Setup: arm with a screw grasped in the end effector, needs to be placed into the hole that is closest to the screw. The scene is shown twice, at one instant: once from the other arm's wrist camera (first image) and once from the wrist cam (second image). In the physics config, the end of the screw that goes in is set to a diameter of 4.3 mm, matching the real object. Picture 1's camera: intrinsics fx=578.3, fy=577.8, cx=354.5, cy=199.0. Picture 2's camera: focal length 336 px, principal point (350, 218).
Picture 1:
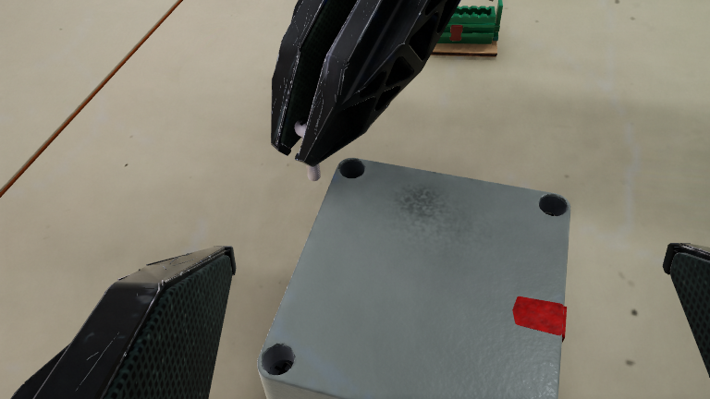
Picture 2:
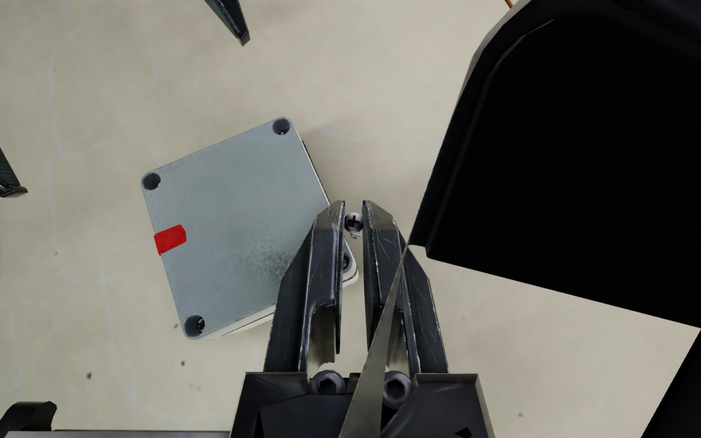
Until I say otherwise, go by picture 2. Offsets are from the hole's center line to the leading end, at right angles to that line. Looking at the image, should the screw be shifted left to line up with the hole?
Yes
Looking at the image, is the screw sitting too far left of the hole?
No
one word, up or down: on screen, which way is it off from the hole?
up
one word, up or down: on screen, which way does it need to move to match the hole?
down
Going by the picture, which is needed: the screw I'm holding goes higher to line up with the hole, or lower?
lower
